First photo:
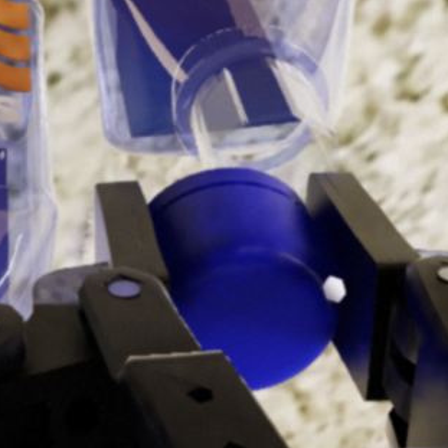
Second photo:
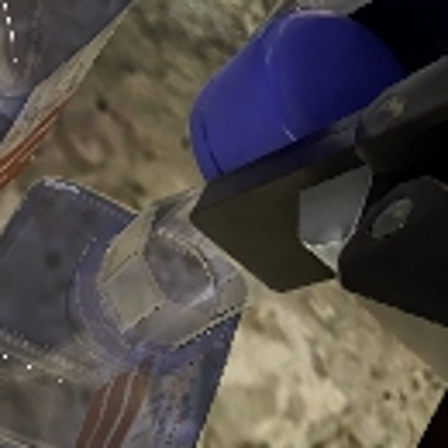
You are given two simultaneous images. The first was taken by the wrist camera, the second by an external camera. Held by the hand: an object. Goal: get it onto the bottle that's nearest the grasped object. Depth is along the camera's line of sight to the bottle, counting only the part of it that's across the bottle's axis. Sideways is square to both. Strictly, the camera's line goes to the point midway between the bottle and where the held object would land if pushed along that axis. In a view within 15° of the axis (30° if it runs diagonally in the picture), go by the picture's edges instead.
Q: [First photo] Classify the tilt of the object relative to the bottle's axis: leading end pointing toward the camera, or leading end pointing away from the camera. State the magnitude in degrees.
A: 2° away

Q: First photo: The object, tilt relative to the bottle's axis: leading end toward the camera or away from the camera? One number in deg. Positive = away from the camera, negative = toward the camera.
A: 2

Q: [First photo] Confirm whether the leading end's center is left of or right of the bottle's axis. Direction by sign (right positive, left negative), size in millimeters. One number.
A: -13

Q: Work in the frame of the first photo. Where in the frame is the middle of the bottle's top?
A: (274,168)

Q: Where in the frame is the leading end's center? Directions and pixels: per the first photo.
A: (220,243)

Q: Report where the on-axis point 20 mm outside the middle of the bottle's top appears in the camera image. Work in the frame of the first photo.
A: (299,234)

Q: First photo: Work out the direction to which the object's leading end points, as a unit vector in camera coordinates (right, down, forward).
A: [-0.04, -0.55, 0.83]

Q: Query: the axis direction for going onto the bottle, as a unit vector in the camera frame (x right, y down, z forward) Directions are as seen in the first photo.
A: [-0.05, -0.58, 0.81]

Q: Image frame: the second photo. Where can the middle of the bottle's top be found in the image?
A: (205,253)

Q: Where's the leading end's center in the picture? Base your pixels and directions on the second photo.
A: (274,147)

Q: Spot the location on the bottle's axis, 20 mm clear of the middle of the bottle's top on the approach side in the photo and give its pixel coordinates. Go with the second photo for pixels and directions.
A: (258,212)

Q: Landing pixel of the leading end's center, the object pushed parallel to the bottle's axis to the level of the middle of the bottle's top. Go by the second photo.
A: (224,190)

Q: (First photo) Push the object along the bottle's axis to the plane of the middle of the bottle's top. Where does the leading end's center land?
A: (202,179)
